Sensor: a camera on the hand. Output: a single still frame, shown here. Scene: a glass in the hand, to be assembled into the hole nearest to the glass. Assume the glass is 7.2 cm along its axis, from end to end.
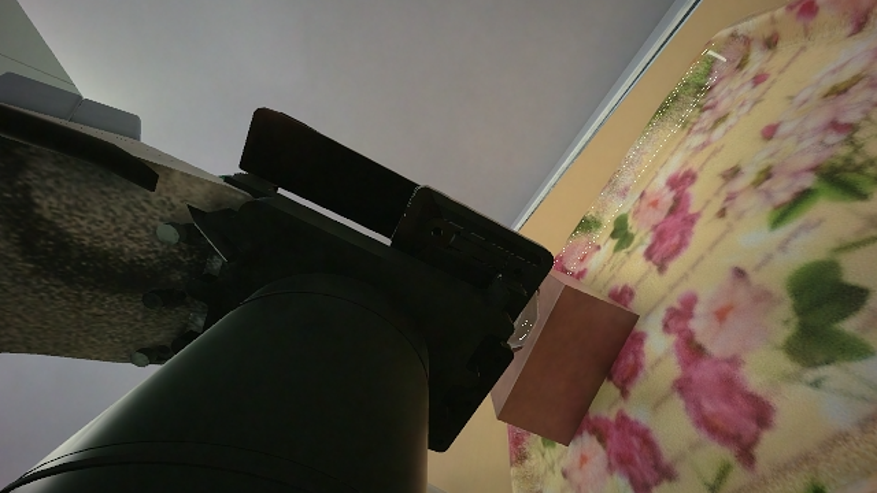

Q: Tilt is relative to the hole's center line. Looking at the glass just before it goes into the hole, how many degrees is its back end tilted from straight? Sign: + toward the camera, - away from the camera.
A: +16°

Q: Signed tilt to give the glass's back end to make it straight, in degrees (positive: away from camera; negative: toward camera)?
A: +16°

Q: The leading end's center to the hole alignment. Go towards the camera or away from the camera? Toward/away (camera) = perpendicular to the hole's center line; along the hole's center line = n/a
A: Away
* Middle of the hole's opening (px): (518, 317)
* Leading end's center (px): (514, 314)
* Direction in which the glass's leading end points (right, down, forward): [0.87, 0.38, 0.33]
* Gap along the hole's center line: 0.6 cm
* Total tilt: 16 degrees
